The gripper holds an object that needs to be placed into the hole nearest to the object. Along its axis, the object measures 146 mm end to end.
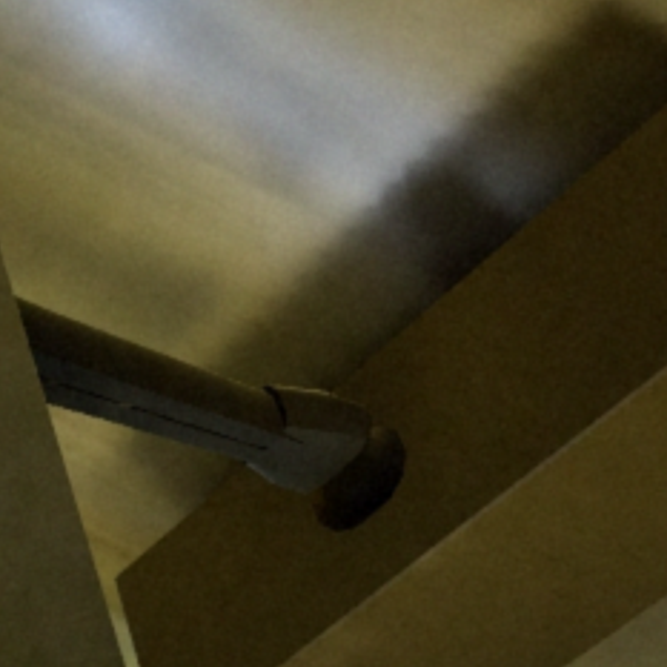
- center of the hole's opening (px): (358, 479)
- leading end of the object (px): (339, 452)
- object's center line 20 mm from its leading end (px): (211, 407)
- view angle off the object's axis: 44°
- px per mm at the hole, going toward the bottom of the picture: 8.8
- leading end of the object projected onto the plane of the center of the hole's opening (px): (379, 466)
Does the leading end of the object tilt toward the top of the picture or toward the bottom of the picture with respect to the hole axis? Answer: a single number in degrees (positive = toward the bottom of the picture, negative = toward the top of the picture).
0
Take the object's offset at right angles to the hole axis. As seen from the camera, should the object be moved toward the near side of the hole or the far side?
far
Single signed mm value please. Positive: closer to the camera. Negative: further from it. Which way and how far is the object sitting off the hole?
3
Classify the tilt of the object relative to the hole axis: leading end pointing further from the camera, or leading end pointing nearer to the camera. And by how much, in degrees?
1° nearer
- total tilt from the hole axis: 1°
